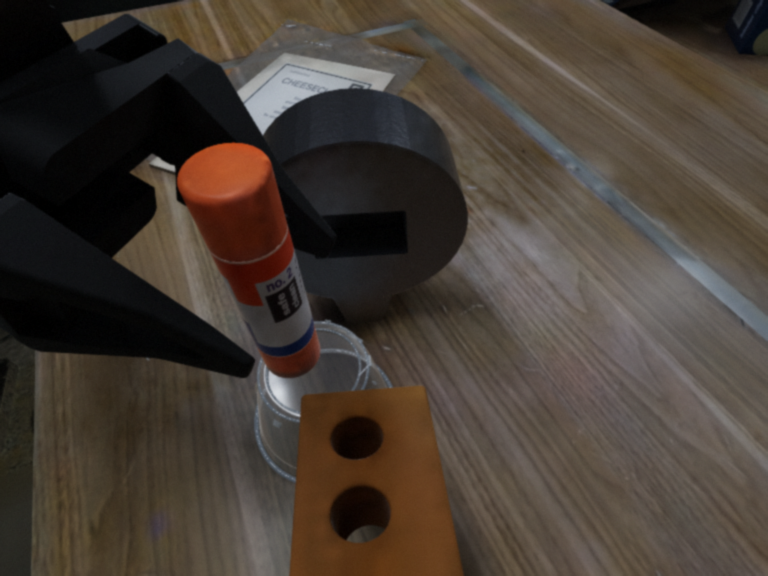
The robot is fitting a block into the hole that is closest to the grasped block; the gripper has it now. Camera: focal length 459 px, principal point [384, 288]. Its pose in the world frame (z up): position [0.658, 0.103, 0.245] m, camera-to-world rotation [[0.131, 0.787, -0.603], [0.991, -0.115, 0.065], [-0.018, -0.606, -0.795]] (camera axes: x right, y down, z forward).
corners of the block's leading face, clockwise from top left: [301, 393], [429, 383], [427, 427], [310, 437]
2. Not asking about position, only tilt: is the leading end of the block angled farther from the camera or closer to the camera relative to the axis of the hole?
farther
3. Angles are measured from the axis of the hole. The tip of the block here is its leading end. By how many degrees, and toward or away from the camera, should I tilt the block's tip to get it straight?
15 degrees, toward the camera.
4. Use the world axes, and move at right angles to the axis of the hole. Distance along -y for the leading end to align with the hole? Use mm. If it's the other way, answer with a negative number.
-0.5
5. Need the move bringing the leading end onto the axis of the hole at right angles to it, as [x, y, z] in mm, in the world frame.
[0.0, 0.5, -0.5]
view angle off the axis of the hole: 46 degrees
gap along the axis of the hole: 103.1 mm
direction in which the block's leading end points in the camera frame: [-0.08, -0.61, 0.79]
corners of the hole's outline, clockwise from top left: [303, 216], [409, 210], [407, 253], [312, 259]
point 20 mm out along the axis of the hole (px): [360, 263]
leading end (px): [367, 411]
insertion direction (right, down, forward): [-0.08, -0.79, 0.61]
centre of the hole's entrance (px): [358, 236]
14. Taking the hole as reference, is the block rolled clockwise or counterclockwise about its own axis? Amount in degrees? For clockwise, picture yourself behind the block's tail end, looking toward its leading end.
0 degrees
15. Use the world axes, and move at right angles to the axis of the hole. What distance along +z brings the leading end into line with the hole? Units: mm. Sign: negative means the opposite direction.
-0.5
